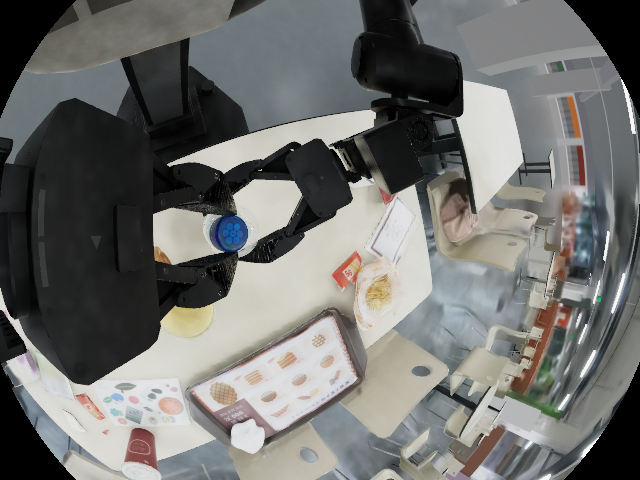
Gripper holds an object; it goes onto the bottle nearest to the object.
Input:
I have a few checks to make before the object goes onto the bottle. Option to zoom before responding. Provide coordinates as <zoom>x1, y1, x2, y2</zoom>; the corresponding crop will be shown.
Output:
<zoom>170, 170, 270, 270</zoom>
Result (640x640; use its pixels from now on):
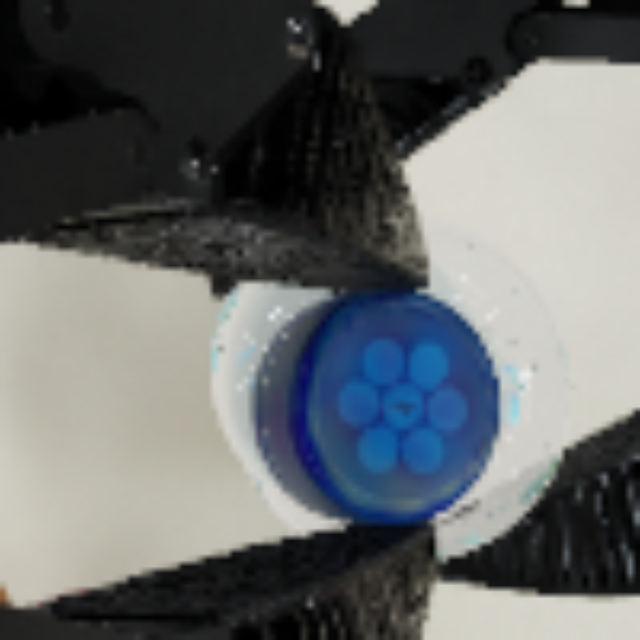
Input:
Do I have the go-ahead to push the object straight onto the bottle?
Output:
No. Swing the object's rear end 16.4 deg to the left and 3.1 deg toward the bottom of the picture, pivoting on its leading end. Move the object 13.2 mm to the right. Then push it straight on.
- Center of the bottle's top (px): (434, 403)
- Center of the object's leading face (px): (355, 408)
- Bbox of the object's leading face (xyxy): [249, 293, 455, 522]
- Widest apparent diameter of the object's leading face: 229 px
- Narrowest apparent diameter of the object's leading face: 205 px
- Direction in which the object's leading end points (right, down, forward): [-0.71, -0.01, 0.71]
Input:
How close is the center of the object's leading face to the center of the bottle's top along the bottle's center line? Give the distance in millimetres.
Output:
Unclear from nearly end-on: probably 0 to 21 mm. A side view would settle it.
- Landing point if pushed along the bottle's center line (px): (346, 403)
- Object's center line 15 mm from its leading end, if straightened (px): (367, 414)
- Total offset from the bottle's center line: 13.2 mm
